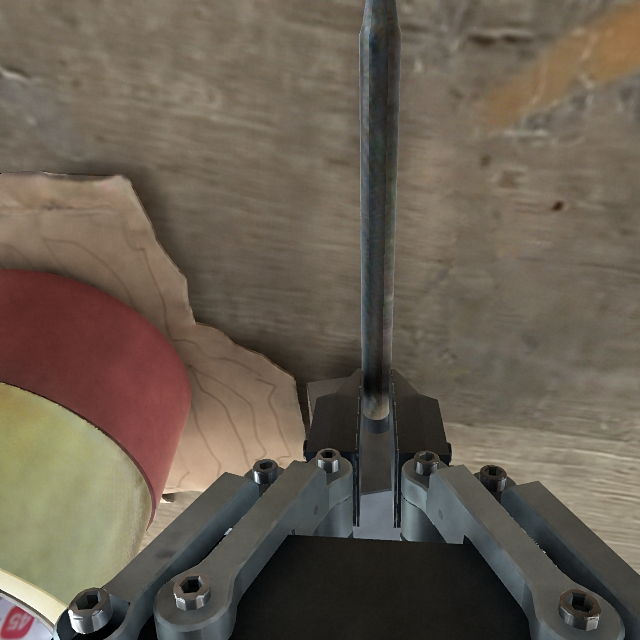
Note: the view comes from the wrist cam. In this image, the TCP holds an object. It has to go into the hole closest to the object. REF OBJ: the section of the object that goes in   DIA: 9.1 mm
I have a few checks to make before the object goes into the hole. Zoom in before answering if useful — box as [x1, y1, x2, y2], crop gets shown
[320, 350, 450, 480]
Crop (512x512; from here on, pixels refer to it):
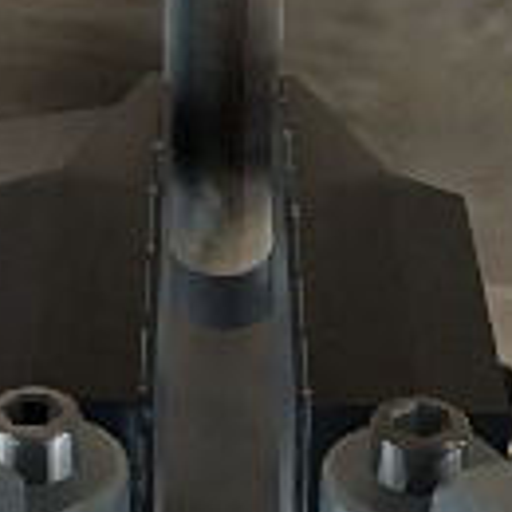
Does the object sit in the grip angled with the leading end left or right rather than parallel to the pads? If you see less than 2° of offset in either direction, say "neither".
neither
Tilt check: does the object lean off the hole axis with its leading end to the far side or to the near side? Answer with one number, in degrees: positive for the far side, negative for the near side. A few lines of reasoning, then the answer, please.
If it were straight, the object would be seen about 41° from end-on
It's seen about 46° from end-on
Its tail end leans 46 - 41 = 5° to the far side, so its leading end points to the near side
Final answer: -5
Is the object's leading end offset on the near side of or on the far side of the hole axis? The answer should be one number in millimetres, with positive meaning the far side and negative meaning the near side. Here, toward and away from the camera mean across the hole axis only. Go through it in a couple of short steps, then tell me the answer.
Leading end at (220, 247), hole at (225, 285)
Gap along the axis ≈ 9.3 mm
Pushed straight in, it lands at (219, 317)
Its miss has a component of 32.3 px to the near side
Scale that way ≈ 8.94 px/mm
Offset = 32.3 / 8.94 = 3.6 mm
Final answer: -3.6
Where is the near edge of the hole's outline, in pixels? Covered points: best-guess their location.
(224, 330)
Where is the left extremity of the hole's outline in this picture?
(168, 283)
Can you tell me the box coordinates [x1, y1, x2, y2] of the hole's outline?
[169, 243, 281, 330]
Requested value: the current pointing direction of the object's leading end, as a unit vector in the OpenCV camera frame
[0.05, 0.82, 0.58]
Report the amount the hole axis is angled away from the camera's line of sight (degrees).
40
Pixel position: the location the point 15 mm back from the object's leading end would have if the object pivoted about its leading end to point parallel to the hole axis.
(222, 122)
